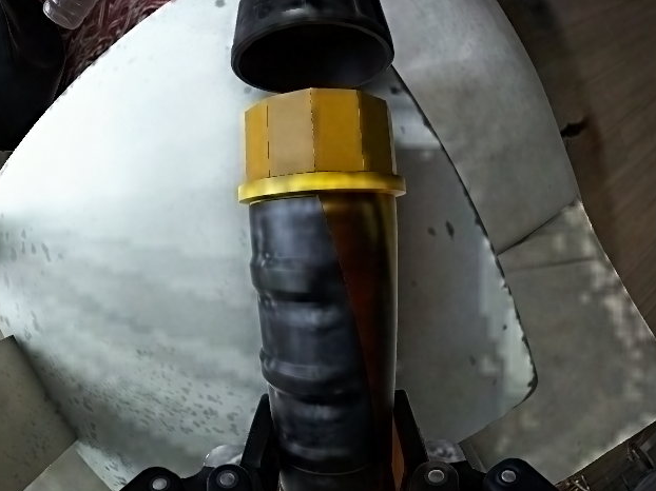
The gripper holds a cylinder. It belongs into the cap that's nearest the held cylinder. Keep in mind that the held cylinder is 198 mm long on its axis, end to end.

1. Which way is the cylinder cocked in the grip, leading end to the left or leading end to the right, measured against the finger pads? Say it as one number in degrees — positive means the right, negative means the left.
0
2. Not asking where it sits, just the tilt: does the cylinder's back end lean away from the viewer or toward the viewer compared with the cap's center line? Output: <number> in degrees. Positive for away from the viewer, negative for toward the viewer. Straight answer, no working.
0
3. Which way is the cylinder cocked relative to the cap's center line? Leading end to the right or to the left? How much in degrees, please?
right, 1°
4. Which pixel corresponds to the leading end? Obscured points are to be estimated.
(317, 117)
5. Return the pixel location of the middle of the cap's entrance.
(313, 64)
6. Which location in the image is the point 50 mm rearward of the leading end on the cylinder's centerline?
(326, 277)
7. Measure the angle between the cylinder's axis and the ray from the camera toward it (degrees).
71°
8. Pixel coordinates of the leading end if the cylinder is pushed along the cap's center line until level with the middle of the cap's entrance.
(313, 68)
